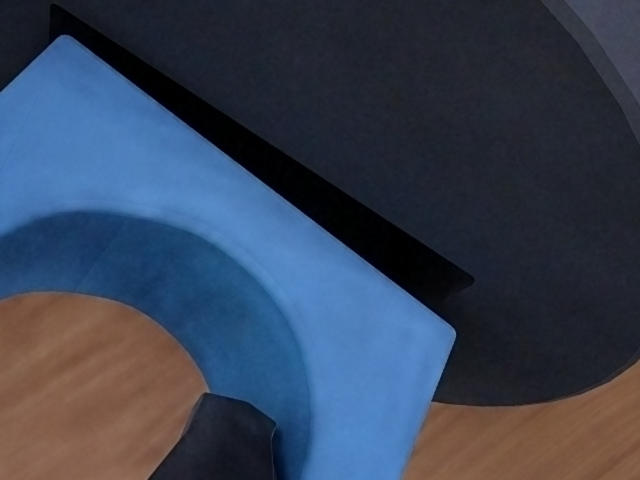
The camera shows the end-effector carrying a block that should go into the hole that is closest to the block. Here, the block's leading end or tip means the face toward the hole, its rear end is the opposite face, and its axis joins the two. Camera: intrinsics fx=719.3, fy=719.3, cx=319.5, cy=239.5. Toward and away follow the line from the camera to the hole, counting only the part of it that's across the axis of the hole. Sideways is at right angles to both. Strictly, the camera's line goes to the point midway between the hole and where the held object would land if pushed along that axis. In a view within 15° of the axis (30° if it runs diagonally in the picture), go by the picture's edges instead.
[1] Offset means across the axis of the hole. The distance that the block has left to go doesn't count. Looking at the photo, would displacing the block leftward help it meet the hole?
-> Yes
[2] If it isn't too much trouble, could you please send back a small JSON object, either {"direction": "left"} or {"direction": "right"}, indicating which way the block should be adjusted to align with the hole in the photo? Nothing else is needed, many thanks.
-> {"direction": "left"}
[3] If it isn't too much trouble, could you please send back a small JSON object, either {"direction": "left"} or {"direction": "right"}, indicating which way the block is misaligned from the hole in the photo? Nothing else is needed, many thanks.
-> {"direction": "right"}
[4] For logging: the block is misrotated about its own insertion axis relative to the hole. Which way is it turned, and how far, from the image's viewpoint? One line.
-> clockwise 6 degrees
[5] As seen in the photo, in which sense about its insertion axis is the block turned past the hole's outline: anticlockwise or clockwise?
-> clockwise
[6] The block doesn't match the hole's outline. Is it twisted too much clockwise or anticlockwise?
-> clockwise
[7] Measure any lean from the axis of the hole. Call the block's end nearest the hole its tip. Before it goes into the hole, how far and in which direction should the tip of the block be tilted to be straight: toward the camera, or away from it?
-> 8° toward the camera
